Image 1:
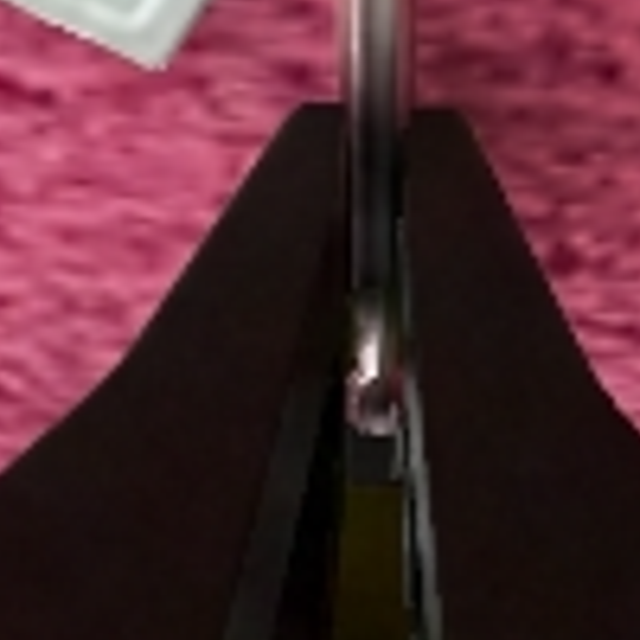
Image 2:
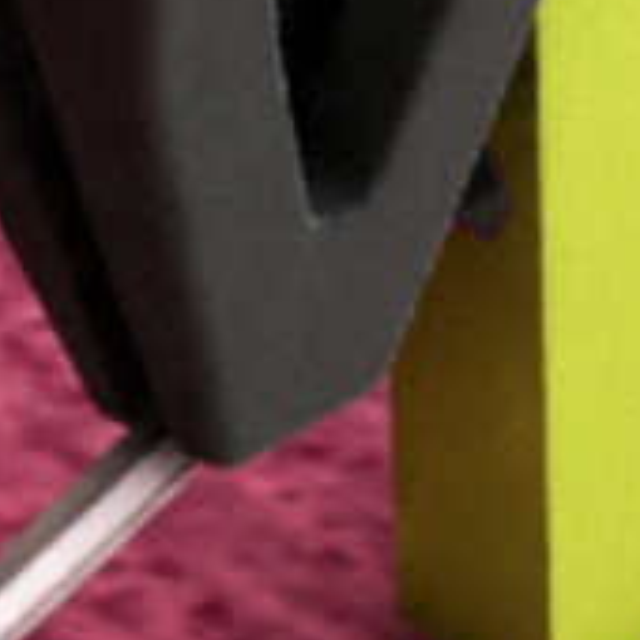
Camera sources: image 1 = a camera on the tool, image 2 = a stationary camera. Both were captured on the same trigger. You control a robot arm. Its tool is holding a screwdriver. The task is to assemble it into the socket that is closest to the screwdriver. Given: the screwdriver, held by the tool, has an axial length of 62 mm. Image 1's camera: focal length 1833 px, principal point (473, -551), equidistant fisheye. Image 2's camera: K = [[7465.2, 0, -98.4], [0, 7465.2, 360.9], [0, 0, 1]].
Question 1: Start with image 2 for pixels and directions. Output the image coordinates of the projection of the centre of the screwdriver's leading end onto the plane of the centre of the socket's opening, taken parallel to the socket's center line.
(468, 181)
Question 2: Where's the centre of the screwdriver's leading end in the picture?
(428, 203)
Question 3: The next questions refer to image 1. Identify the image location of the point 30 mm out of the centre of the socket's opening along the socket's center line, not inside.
(407, 112)
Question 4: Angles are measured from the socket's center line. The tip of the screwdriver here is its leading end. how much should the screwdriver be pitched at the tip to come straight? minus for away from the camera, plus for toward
-13°
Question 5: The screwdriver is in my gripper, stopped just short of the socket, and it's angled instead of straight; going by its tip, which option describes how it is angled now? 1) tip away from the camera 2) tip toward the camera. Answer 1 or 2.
2
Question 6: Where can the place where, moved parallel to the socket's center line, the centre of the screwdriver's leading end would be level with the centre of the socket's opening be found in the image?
(375, 452)
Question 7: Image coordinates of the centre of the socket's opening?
(373, 449)
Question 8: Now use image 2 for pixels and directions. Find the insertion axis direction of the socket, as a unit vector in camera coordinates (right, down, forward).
[0.75, -0.39, 0.54]
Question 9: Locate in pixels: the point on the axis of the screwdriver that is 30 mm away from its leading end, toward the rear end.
(91, 521)
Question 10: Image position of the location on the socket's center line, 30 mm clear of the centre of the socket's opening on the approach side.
(90, 388)
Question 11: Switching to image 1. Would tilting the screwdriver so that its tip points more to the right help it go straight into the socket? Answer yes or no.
no
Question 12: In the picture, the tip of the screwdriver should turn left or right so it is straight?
left
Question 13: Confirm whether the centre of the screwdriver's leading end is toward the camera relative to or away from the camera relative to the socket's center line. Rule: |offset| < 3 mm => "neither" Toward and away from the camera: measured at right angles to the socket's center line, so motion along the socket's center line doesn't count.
neither
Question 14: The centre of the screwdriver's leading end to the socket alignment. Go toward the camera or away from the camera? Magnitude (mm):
away, 0.2 mm
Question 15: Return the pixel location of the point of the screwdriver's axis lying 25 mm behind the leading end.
(376, 80)
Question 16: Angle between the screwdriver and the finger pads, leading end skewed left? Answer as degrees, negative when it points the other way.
0
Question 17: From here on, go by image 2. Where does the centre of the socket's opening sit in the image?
(469, 185)
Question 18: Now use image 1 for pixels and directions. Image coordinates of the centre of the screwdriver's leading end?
(378, 421)
